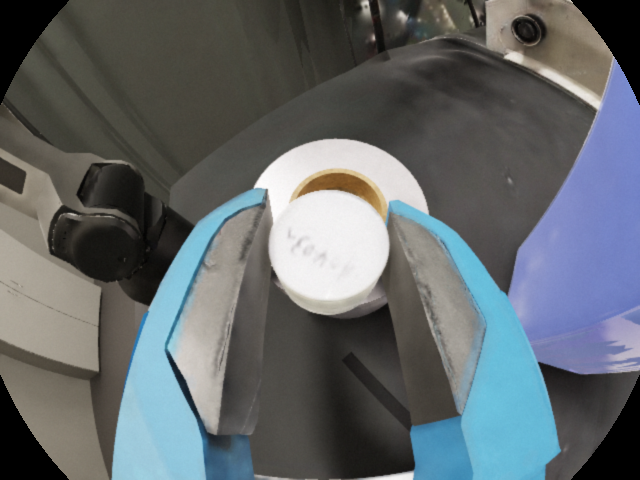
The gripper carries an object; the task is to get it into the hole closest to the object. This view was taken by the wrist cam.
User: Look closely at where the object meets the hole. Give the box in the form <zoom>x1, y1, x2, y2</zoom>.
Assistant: <zoom>150, 90, 490, 430</zoom>
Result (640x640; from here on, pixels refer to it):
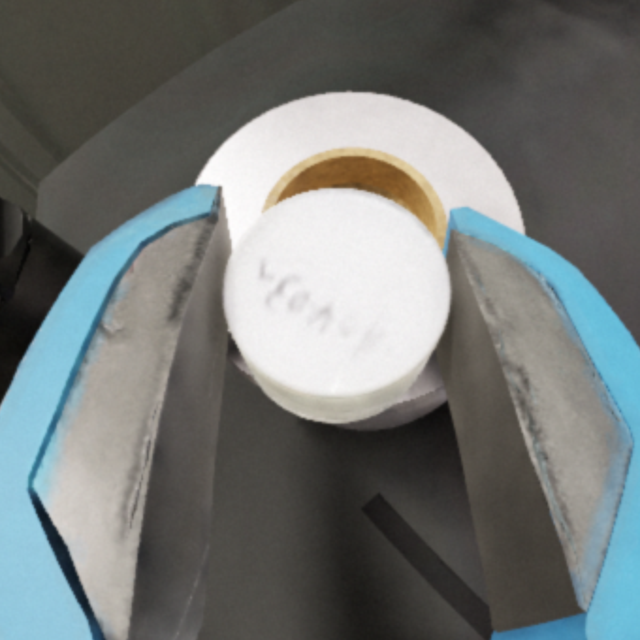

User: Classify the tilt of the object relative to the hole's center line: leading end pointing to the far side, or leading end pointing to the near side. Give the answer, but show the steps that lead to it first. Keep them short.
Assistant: If it were straight, the object would be seen about 13° from end-on
It's seen about 19° from end-on
Its tail end leans 19 - 13 = 6° to the far side, so its leading end points to the near side
Final answer: Near side

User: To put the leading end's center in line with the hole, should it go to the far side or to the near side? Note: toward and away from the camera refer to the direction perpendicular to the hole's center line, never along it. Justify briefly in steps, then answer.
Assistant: Leading end at (336, 327), hole at (353, 225)
Gap along the axis ≈ 6.2 mm
Pushed straight in, it lands at (336, 333)
Its miss has a component of 108.6 px to the near side
Scale that way ≈ 4.03 px/mm
Offset = 108.6 / 4.03 = 26.9 mm
Final answer: Far side
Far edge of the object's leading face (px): (338, 243)
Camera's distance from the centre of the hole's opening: 11.1 cm
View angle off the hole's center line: 26°
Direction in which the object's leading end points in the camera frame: [0.03, 0.42, 0.91]
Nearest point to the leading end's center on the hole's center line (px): (354, 214)
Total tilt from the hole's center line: 6°
